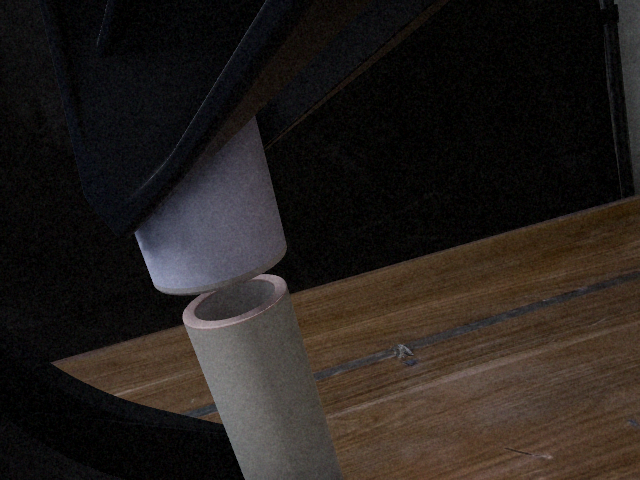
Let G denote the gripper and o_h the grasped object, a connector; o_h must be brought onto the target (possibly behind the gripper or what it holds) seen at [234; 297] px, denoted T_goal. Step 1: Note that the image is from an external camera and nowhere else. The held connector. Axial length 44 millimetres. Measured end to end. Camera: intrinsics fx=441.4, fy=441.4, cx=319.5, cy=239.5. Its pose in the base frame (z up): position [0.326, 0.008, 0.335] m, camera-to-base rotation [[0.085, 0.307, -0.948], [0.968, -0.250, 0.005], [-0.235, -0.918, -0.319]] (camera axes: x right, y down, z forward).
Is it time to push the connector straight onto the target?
No. Shift the connector 3.4 mm toward the viewer. Then slide it straight on.

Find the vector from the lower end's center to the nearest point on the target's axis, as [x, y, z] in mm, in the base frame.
[3.2, 0.9, 0.0]

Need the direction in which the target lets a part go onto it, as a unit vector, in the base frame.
[0.00, 0.00, -1.00]

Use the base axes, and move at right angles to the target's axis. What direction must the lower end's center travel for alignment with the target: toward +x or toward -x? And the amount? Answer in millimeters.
3.2 mm +x

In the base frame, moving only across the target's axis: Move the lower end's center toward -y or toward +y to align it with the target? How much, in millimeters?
0.9 mm +y

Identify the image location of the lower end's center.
(222,264)

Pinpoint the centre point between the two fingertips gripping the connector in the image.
(156,192)

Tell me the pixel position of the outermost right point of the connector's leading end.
(285,244)

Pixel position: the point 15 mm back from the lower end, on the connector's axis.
(205,207)

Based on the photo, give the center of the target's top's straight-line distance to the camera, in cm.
11.4 cm

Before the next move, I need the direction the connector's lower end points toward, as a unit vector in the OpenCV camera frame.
[0.20, 0.92, 0.33]

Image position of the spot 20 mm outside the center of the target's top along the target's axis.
(209,223)

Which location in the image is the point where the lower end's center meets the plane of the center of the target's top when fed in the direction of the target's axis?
(232,293)

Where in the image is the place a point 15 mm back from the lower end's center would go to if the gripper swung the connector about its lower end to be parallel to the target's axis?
(203,207)

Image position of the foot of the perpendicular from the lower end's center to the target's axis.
(224,267)
